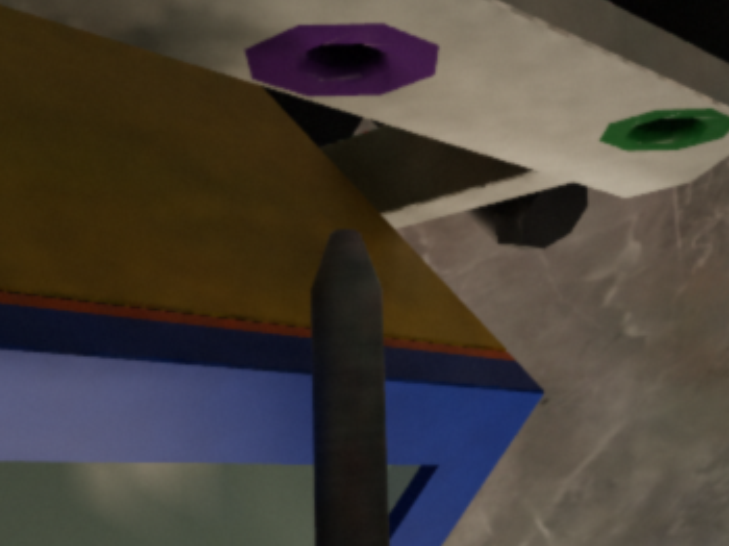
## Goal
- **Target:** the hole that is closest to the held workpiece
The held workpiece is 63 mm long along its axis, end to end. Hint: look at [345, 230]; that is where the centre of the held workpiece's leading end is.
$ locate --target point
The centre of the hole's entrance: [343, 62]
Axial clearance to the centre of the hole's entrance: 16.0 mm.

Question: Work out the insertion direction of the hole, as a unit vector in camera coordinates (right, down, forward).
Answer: [-0.03, -0.95, 0.30]

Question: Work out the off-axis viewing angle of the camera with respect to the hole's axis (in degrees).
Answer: 68

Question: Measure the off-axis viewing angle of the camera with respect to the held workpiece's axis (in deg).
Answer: 84

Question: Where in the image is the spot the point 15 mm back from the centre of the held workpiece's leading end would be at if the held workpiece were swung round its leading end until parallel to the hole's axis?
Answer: [348, 411]

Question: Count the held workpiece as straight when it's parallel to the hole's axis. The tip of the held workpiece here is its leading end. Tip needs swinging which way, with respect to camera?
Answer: Away from the camera.

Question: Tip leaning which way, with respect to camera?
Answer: Toward the camera.

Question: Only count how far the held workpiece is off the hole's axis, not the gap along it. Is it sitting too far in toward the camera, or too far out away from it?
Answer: Too far in toward the camera
